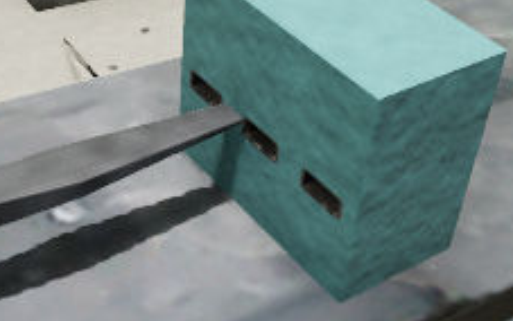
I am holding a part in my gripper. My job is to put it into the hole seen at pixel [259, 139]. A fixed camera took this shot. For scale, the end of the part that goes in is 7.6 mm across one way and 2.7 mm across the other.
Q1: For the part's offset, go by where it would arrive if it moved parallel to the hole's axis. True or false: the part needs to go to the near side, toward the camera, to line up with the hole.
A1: True
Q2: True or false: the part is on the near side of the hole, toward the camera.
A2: False
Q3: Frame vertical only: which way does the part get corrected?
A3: Toward the bottom
